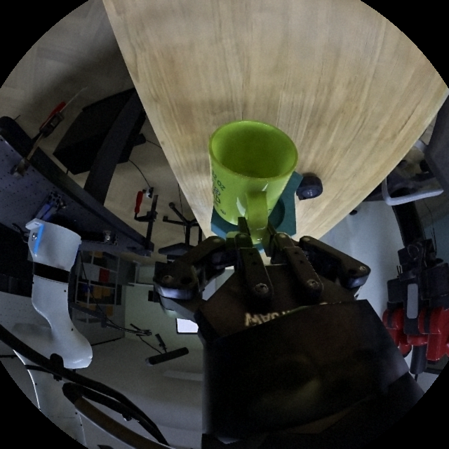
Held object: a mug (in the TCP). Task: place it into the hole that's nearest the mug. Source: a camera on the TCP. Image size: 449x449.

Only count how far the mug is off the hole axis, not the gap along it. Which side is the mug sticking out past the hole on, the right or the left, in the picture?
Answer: left
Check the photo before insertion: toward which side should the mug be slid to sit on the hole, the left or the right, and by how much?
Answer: The right, 20.6 mm
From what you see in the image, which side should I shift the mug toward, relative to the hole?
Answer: The right
